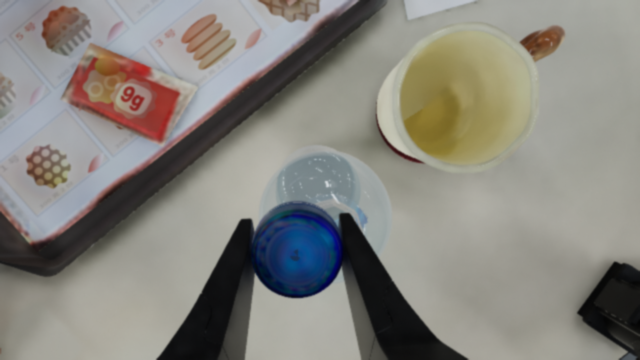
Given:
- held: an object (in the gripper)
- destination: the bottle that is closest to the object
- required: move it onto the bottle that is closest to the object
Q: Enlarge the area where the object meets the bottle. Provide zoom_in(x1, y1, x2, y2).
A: zoom_in(210, 110, 450, 350)
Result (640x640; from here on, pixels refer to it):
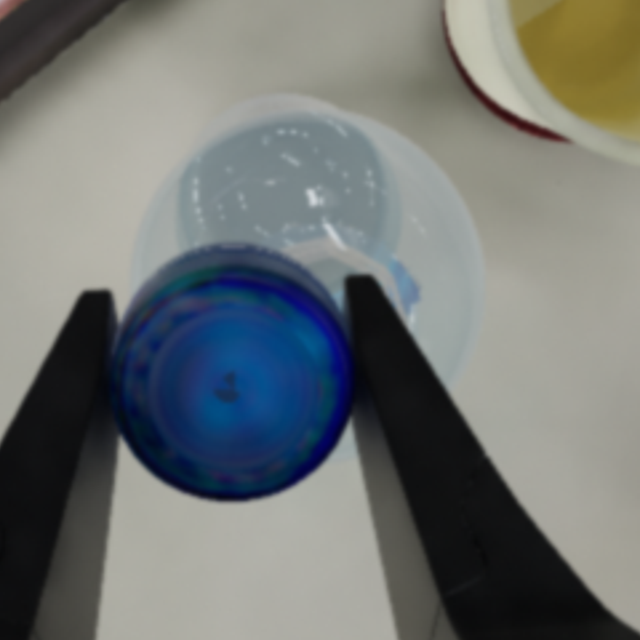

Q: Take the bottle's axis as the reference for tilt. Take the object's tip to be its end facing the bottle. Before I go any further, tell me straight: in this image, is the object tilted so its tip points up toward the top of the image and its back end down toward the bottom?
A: Yes

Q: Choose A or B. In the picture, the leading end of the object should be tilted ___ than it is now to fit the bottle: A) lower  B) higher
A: A

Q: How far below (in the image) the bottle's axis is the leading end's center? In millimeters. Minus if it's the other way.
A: -0.6

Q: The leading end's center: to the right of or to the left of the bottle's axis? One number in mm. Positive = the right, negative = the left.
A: -13.5

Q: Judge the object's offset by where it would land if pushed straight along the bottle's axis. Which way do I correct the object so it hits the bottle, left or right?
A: right

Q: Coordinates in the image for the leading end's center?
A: [232, 353]

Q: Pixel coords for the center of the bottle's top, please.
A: [323, 336]

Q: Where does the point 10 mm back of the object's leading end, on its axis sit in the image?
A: [233, 376]

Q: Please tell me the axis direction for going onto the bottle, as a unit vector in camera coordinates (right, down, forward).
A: [-0.04, -0.11, 0.99]

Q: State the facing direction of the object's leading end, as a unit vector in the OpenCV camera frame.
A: [-0.06, -0.16, 0.99]

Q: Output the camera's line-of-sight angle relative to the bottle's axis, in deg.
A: 14

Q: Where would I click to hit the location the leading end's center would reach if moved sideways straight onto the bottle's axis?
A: [328, 356]

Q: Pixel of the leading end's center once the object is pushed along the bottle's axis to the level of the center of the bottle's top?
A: [233, 333]

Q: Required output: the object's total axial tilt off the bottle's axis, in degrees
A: 3
